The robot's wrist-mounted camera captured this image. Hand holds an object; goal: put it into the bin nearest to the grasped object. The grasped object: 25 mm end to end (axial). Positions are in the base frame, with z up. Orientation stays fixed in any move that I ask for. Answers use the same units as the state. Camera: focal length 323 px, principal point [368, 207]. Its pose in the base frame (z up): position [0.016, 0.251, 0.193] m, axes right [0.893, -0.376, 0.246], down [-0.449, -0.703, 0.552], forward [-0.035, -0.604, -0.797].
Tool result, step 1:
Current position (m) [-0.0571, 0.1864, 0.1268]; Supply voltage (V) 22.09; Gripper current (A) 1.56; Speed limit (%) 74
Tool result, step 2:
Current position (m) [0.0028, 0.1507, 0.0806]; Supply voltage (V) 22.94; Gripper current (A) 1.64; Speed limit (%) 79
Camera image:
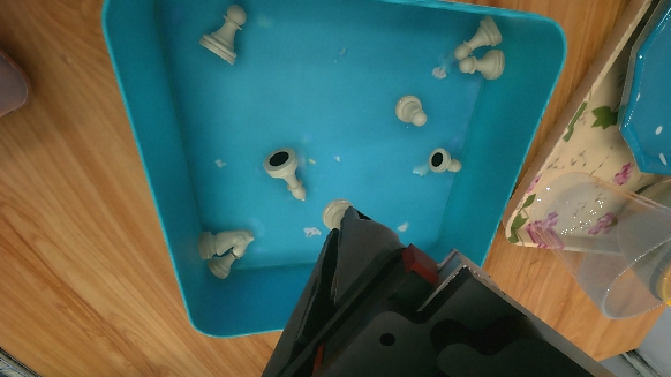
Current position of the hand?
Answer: [0.0028, 0.1507, 0.0806]

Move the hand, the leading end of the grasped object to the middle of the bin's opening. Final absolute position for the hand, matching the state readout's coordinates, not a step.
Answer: [0.0131, 0.1450, 0.0766]

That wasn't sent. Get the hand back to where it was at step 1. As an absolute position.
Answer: [-0.0571, 0.1864, 0.1268]
